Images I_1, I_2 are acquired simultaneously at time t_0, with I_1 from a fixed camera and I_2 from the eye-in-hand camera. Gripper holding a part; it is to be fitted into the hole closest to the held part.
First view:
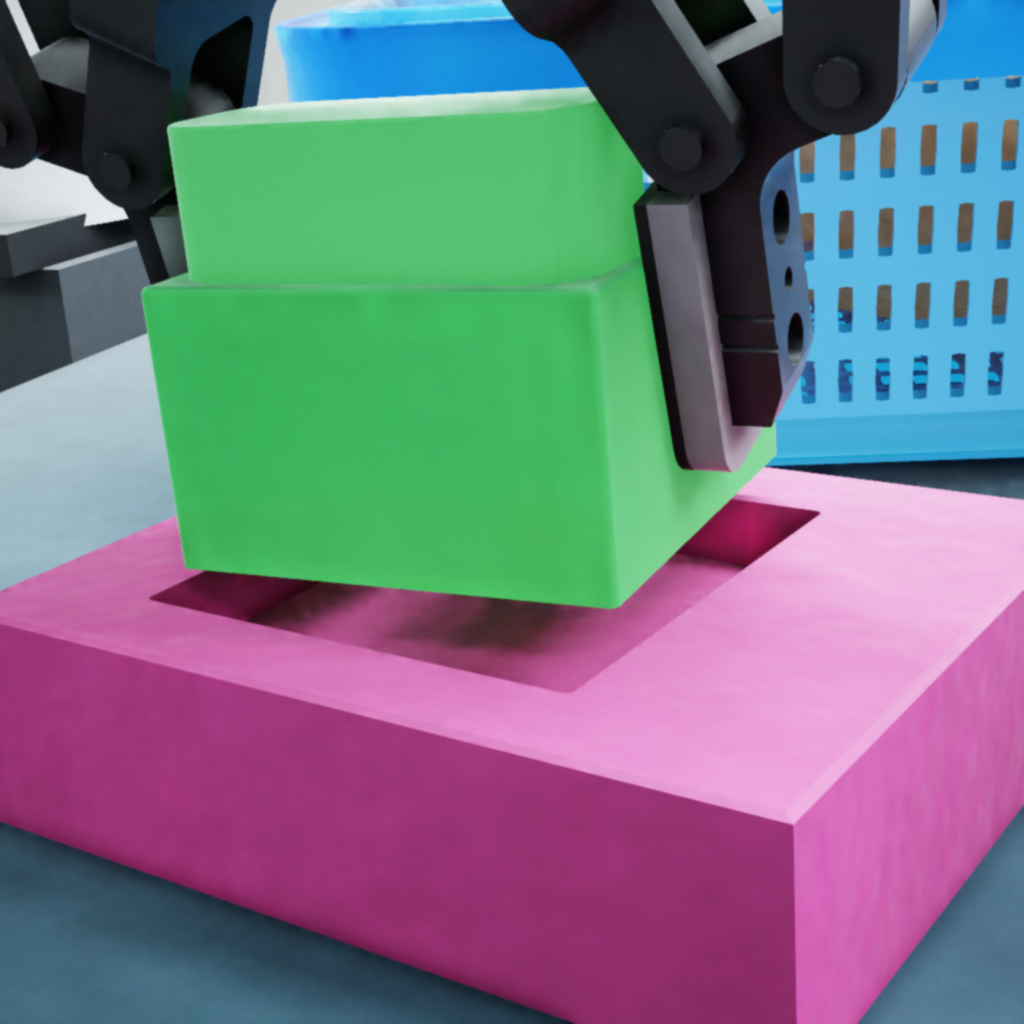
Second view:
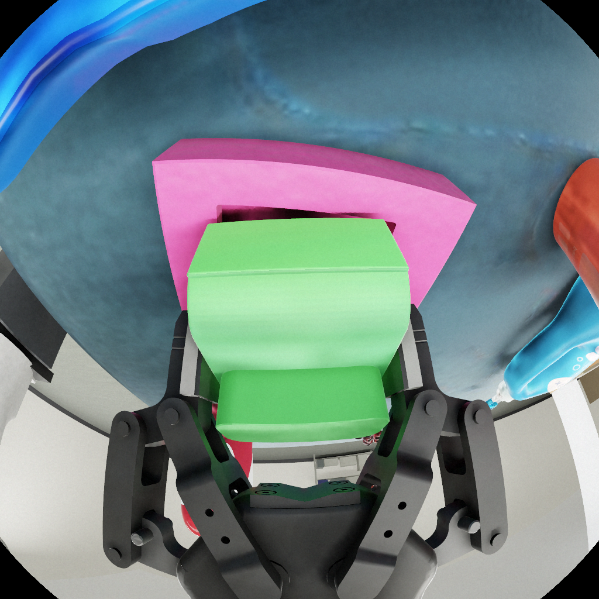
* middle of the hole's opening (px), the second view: (298, 279)

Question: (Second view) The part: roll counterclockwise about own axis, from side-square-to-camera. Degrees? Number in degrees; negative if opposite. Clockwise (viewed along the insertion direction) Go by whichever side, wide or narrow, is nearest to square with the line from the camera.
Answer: -0.9
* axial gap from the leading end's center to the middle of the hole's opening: 5.8 mm
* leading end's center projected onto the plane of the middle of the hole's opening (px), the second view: (296, 274)
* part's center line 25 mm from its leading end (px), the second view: (299, 334)
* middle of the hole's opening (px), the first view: (494, 554)

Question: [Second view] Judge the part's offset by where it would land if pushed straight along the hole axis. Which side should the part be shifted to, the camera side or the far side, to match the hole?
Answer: The far side, 2.8 mm.

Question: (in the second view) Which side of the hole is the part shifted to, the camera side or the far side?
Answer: The camera side, 2.8 mm.
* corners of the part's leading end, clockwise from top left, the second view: (206, 224), (385, 219), (359, 326), (236, 330)

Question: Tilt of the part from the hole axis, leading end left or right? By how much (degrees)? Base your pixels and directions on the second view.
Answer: 1.3° right

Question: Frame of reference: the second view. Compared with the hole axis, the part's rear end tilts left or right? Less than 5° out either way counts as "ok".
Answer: ok
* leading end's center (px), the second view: (297, 284)

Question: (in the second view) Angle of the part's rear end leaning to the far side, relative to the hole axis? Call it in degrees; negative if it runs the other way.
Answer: 0.0

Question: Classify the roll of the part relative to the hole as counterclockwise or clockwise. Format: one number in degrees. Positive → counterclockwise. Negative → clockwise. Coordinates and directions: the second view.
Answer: +8.5

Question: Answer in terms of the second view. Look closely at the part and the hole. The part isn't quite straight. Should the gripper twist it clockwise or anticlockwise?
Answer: clockwise
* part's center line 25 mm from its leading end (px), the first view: (478, 332)

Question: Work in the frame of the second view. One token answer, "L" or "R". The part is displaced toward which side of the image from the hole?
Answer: L
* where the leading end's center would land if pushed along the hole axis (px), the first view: (498, 546)
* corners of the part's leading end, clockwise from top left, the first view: (181, 568), (409, 435), (778, 453), (616, 609)
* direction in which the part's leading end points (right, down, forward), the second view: [-0.03, -0.74, 0.68]
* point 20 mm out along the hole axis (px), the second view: (301, 315)
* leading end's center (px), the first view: (495, 507)

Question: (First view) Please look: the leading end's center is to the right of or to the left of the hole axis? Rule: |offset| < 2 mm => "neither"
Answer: neither

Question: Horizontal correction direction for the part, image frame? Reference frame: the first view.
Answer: left
